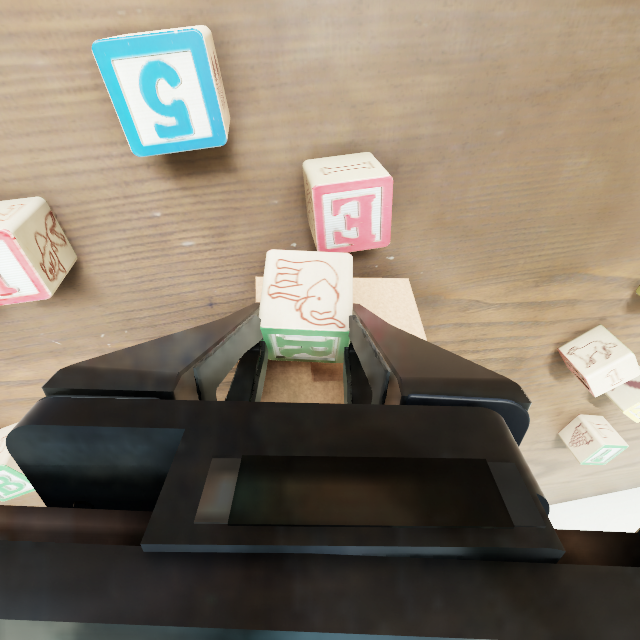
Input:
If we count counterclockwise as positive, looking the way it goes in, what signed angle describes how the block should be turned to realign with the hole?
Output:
8.3°
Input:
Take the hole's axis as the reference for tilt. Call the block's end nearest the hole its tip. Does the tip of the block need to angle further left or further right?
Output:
Further left
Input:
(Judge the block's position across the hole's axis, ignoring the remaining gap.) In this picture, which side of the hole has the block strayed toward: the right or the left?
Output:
It has strayed toward the left.
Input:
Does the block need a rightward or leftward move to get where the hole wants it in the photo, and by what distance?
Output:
Rightward, 17 mm
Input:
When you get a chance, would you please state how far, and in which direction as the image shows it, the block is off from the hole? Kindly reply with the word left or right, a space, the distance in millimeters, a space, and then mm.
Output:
left 17 mm
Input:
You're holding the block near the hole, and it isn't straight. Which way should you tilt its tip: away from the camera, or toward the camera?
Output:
toward
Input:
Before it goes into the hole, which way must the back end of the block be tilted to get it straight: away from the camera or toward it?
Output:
The back end must be tilted 9.2° away from the camera.
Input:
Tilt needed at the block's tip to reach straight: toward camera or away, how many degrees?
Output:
Toward, 9.2°
